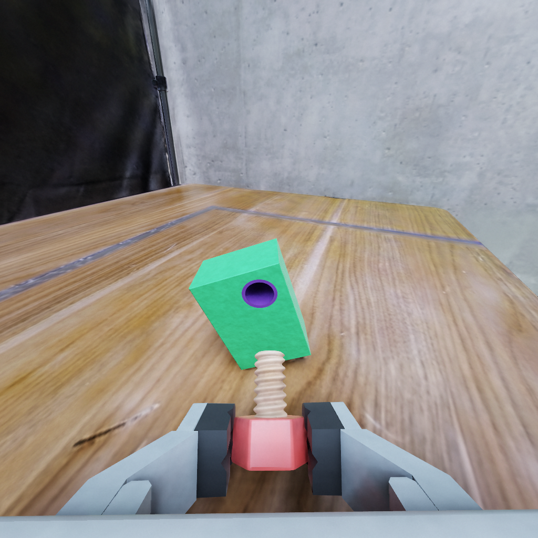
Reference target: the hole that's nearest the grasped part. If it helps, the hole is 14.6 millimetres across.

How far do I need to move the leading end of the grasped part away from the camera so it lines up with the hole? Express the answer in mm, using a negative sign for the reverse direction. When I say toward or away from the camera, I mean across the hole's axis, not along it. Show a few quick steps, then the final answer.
Leading end at (269, 352), hole at (259, 294)
Gap along the axis ≈ 28.6 mm
Pushed straight in, it lands at (269, 306)
Its miss has a component of 11.9 px away from the camera
Scale that way ≈ 1.52 px/mm
Offset = 11.9 / 1.52 = 7.8 mm
Answer: -7.8

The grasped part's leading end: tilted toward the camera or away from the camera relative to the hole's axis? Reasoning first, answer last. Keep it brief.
If it were straight, the grasped part would be seen about 52° from end-on
It's seen about 80° from end-on
Its rear end leans 80 - 52 = 28° away from the camera, so its leading end points toward the camera
Answer: toward

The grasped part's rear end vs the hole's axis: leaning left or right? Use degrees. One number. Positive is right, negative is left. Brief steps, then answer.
Leading end at (269, 352)
30 mm back along its center line: (270, 447)
If it were straight, that would be at (270, 441)
The difference has a component of 0.7 px right
At about 3.21 px/mm, that's 0.7 / 3.21 = 0.2 mm
Its rear end leans asin(0.2 / 30) = 0° that way
Answer: 0
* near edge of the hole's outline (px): (259, 282)
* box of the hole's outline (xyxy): [245, 282, 274, 305]
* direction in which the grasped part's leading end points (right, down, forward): [0.00, -0.85, 0.53]
